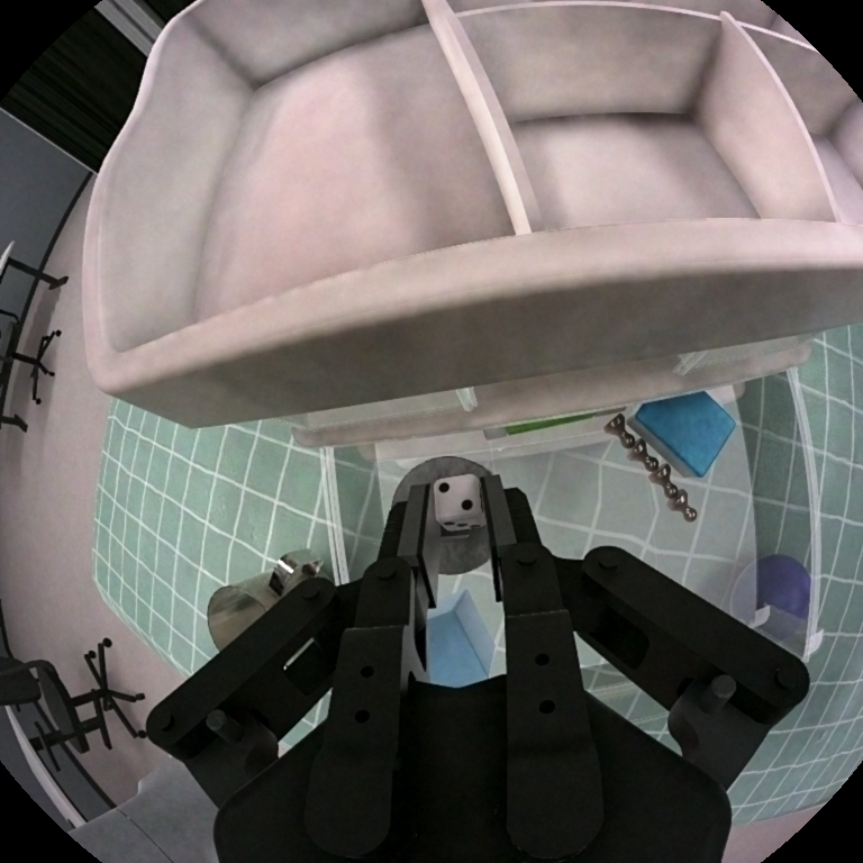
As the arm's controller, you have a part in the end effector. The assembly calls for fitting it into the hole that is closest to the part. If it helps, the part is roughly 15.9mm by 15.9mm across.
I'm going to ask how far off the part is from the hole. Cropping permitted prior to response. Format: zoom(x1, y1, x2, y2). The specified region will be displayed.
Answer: zoom(370, 410, 540, 580)
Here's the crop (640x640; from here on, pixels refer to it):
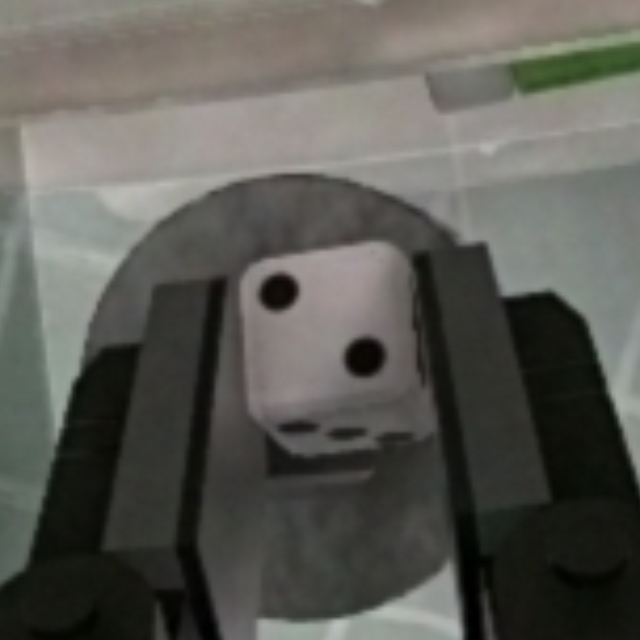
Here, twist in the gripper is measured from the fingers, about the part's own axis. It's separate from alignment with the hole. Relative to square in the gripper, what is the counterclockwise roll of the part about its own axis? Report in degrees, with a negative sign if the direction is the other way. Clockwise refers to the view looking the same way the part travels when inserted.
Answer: -1
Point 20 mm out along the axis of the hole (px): (248, 418)
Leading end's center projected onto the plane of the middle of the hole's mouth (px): (376, 369)
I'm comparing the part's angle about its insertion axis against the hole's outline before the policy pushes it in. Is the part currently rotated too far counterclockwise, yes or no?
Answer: Yes.
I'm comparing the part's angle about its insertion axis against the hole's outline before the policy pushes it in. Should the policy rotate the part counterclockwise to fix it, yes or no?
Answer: No.
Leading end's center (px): (359, 377)
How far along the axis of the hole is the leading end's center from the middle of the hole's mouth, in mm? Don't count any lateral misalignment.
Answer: Can't tell exactly from nearly end-on: roughly 0 to 15 mm. A side view would help.
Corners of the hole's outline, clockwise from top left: (200, 323), (367, 307), (384, 479), (216, 491)
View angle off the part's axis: 22 degrees
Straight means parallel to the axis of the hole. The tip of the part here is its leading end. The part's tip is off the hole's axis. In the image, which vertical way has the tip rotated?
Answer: Down
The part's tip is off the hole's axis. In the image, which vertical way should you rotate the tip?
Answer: Up
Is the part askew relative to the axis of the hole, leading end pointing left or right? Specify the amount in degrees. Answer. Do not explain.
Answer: Right, 4 degrees
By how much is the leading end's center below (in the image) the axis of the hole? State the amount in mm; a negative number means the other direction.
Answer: -3.5
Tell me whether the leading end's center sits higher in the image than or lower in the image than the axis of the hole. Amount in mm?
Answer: Higher, 3.5 mm
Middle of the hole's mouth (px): (291, 401)
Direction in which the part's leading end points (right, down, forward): [0.30, 0.48, 0.82]
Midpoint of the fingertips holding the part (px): (336, 394)
